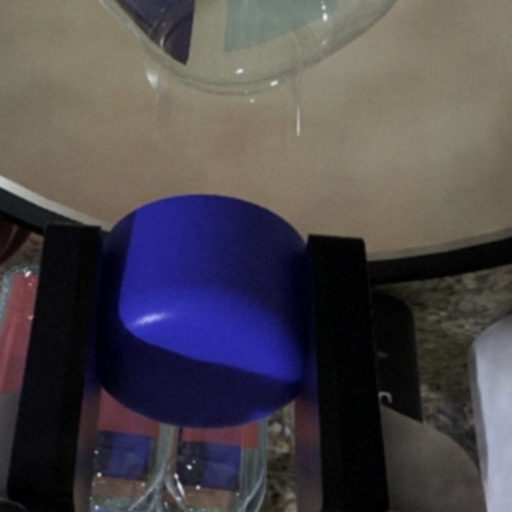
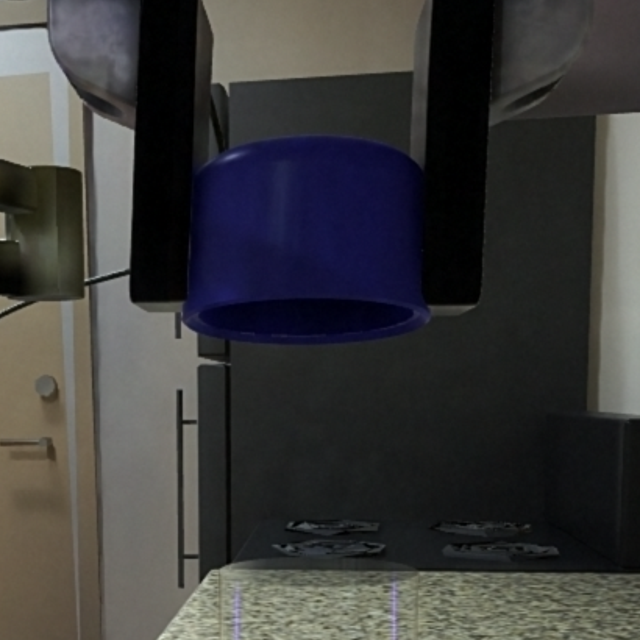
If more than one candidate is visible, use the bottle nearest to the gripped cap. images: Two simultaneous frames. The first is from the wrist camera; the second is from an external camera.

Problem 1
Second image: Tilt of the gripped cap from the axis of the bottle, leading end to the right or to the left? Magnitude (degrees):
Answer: 1 degree left
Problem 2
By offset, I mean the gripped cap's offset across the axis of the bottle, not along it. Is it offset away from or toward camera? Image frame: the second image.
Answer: Away
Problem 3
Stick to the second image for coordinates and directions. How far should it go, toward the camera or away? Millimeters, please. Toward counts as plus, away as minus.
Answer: +1.9 mm
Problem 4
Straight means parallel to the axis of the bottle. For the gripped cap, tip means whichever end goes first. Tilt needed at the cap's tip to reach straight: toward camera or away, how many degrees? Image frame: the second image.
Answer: Away, 8°
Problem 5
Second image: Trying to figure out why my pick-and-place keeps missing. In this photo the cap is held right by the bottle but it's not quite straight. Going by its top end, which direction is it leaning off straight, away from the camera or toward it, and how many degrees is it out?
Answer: Away from the camera, 8°
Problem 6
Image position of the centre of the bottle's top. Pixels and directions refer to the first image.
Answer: (227, 120)
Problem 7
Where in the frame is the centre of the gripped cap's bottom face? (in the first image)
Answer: (205, 267)
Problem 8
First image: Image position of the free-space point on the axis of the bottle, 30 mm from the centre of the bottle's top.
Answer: (217, 267)
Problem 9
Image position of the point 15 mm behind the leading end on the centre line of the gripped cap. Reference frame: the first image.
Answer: (200, 351)
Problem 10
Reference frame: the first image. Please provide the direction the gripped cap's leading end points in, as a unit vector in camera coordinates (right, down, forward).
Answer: [0.06, -0.73, 0.68]
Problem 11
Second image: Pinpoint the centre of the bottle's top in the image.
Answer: (317, 570)
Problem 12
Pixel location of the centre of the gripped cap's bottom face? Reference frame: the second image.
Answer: (304, 323)
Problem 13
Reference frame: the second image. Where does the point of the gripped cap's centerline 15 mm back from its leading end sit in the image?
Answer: (306, 206)
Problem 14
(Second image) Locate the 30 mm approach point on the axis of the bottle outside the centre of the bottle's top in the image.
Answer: (318, 334)
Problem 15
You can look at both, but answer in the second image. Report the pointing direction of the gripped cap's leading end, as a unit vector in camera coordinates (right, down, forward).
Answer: [-0.02, 1.00, -0.01]
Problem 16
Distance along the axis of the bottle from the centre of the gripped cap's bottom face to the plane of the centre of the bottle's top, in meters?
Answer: 0.0315 m
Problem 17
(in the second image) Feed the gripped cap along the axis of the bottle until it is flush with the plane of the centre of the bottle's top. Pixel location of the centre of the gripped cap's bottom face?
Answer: (303, 568)
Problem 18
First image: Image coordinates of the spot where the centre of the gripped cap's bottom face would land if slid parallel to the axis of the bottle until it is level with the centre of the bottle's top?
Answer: (217, 112)
